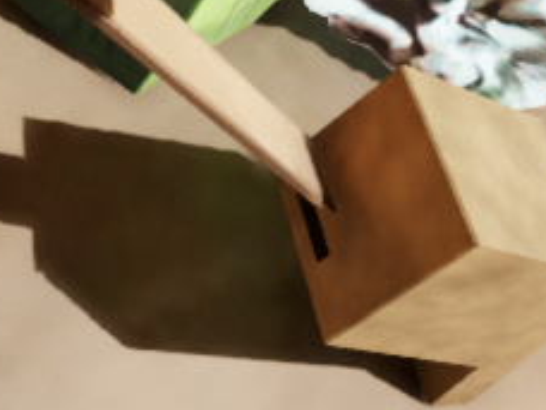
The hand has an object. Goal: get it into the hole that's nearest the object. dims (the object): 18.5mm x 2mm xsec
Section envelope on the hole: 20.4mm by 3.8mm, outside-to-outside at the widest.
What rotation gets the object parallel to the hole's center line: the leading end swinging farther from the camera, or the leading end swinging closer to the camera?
Closer
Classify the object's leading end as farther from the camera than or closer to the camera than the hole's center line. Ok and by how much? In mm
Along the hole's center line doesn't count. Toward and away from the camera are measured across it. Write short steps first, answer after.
Leading end at (319, 176), hole at (310, 214)
Gap along the axis ≈ 3.4 mm
Pushed straight in, it lands at (330, 179)
Its miss has a component of 12.6 px closer to the camera
Scale that way ≈ 3.41 px/mm
Offset = 12.6 / 3.41 = 3.7 mm
=> Closer, 3.7 mm
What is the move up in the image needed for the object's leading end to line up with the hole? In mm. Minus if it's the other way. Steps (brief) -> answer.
Leading end at (319, 176), hole at (310, 214)
Gap along the axis ≈ 3.4 mm
Pushed straight in, it lands at (330, 179)
Its miss has a component of 39.2 px up in the image
Scale that way ≈ 4.85 px/mm
Offset = 39.2 / 4.85 = 8.1 mm
=> -8.1
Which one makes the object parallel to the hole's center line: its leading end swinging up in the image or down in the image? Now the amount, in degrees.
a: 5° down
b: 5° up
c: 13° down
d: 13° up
d
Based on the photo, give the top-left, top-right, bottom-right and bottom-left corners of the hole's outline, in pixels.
(291, 177), (303, 168), (330, 254), (317, 263)
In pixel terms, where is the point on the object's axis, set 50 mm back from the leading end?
(198, 70)
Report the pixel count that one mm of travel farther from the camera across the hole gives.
3.4
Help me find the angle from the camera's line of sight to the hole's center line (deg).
45°
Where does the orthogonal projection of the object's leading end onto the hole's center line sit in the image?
(299, 211)
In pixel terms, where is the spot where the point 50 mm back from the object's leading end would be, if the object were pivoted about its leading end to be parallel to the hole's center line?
(128, 122)
